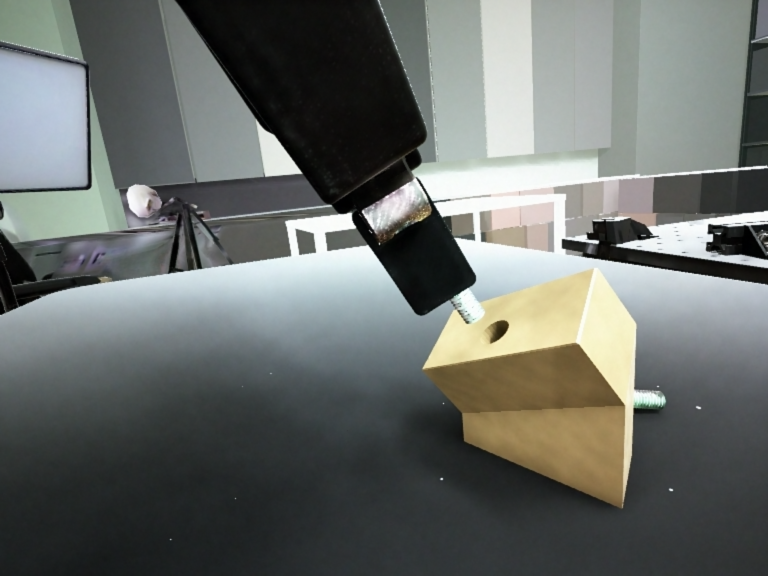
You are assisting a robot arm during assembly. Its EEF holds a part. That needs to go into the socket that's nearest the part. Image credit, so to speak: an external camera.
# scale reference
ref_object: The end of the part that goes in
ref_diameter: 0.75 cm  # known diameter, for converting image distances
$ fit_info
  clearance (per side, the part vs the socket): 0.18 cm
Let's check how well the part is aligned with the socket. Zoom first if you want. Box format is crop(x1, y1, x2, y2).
crop(420, 270, 520, 370)
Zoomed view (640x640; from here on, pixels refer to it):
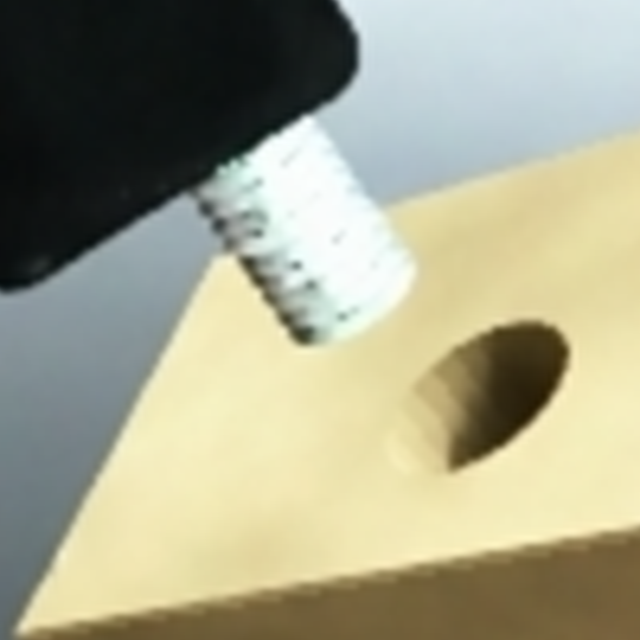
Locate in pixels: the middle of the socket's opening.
(476, 397)
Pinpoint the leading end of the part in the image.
(350, 298)
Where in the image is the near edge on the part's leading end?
(371, 322)
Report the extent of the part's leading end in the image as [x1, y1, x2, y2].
[288, 250, 415, 346]
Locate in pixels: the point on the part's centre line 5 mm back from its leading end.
(299, 224)
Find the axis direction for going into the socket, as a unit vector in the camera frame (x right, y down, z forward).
[0.64, 0.72, 0.27]
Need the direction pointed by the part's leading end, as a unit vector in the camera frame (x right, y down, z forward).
[0.59, 0.77, 0.25]
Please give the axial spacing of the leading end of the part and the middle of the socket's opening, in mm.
10
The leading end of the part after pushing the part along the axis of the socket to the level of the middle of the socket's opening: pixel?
(456, 424)
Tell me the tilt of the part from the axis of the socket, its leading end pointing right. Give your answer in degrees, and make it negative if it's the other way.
-4
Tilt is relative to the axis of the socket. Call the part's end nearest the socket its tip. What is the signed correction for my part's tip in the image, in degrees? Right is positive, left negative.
4°
